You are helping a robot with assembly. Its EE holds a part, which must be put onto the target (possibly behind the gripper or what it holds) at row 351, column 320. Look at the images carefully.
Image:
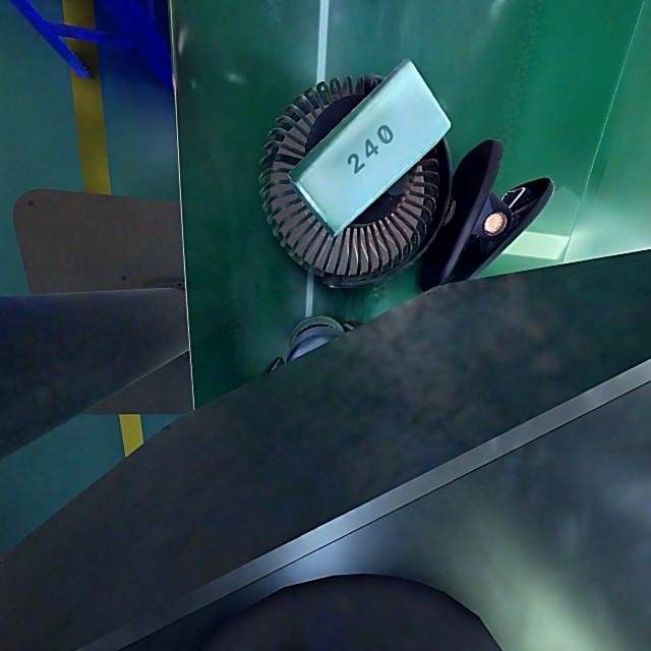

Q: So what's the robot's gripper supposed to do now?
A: Swing the part's rear end 3° toward the camera, pivoting on its leading end. Shift the part 0.6 mm left and 1.3 mm toward the camera. Then slide it straight on.

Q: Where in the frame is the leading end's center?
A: [322, 360]

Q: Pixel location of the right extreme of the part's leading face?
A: [356, 352]

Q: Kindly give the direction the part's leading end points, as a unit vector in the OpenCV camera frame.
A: [-0.13, -0.26, 0.96]

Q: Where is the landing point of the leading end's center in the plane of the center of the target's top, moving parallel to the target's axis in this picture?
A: [321, 353]

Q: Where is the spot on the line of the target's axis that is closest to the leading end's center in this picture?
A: [321, 359]
